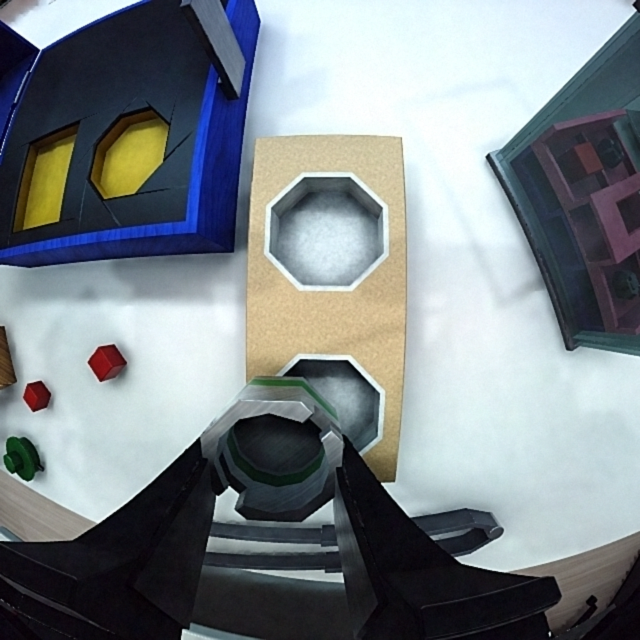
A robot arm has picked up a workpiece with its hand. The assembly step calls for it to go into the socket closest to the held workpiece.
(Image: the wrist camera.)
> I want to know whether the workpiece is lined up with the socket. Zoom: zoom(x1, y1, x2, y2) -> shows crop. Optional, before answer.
zoom(140, 300, 420, 580)
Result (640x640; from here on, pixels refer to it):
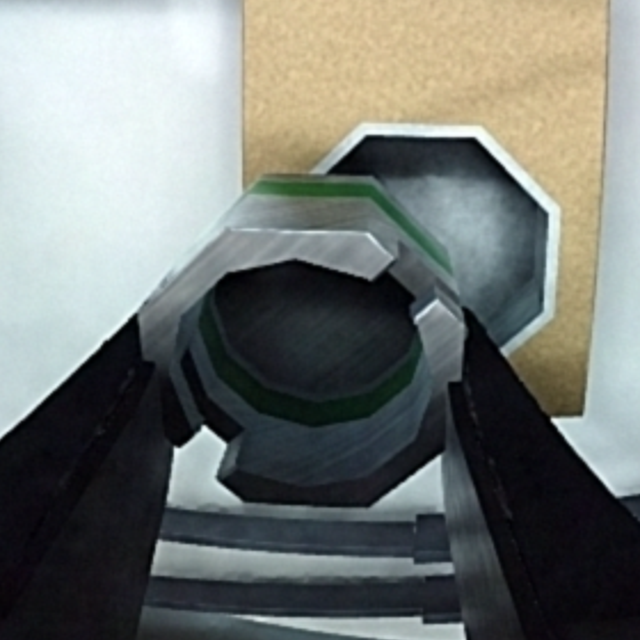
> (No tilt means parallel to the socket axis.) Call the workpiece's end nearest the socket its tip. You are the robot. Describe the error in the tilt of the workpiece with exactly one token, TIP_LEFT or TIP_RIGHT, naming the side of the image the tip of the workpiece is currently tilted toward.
TIP_LEFT
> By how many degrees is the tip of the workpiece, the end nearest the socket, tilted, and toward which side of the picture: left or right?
5° to the left
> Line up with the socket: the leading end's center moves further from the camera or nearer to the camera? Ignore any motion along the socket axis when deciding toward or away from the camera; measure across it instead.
Nearer
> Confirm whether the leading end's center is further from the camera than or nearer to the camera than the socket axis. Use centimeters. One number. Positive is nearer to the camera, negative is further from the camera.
-0.9
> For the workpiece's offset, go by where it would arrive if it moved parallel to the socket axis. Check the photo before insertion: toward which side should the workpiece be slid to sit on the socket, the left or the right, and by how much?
The right, 14 mm
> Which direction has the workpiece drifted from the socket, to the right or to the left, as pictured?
It has drifted to the left.
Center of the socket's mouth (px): [418, 261]
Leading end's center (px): [319, 295]
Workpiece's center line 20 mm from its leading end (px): [306, 348]
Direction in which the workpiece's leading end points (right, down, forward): [-0.03, -0.05, 1.00]
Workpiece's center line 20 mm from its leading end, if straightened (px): [293, 345]
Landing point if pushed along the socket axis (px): [326, 281]
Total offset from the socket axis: 1.6 cm
